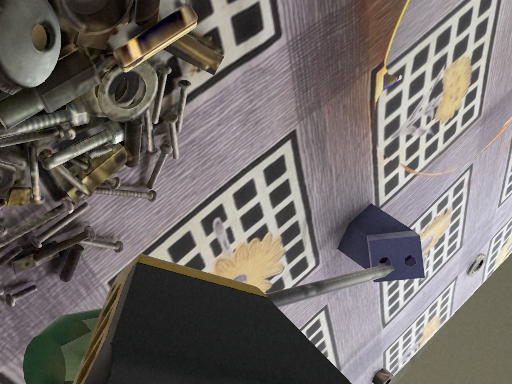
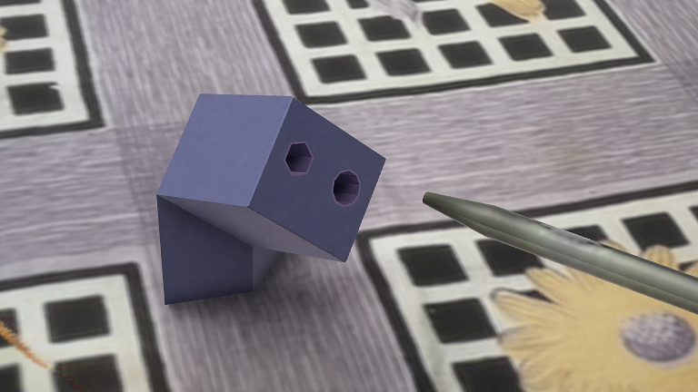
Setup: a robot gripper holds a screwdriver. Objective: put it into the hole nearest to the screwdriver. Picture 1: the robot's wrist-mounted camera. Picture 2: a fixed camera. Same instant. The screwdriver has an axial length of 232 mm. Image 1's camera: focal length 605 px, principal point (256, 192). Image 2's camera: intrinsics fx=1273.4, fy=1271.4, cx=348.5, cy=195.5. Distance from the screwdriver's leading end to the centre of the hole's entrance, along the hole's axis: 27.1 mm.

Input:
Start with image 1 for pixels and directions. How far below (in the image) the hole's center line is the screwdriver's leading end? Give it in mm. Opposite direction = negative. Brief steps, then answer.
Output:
Leading end at (392, 268), hole at (384, 263)
Gap along the axis ≈ 27.1 mm
Pushed straight in, it lands at (388, 261)
Its miss has a component of 2.1 px toward the top of the picture
Scale that way ≈ 1.66 px/mm
Offset = 2.1 / 1.66 = 1.3 mm
Answer: -1.3
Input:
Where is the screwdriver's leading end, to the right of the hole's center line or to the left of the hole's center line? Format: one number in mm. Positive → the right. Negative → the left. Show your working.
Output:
Leading end at (392, 268), hole at (384, 263)
Gap along the axis ≈ 27.1 mm
Pushed straight in, it lands at (388, 261)
Its miss has a component of 3.6 px to the right
Scale that way ≈ 1.7 px/mm
Offset = 3.6 / 1.7 = 2.1 mm
Answer: +2.1
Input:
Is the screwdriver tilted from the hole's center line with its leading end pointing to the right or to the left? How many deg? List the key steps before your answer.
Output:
Leading end at (392, 268)
50 mm back along its center line: (355, 277)
If it were straight, that would be at (400, 284)
The difference has a component of 44.5 px to the left
At about 2.12 px/mm, that's 44.5 / 2.12 = 21.0 mm
Its back end leans asin(21.0 / 50) = 25° that way, so its leading end points to the right
Answer: Right, 25 degrees
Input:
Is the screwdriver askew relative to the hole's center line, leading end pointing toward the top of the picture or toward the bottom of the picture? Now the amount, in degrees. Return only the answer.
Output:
Down, 2 degrees
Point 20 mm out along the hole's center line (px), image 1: (387, 268)
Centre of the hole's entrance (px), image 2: (346, 188)
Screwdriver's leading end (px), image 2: (425, 197)
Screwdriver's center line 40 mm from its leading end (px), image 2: (610, 266)
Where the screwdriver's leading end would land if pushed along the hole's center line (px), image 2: (337, 187)
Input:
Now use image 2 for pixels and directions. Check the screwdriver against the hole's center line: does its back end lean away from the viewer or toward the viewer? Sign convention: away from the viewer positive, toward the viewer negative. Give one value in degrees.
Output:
+21
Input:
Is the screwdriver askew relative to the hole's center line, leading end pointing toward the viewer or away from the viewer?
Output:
Toward
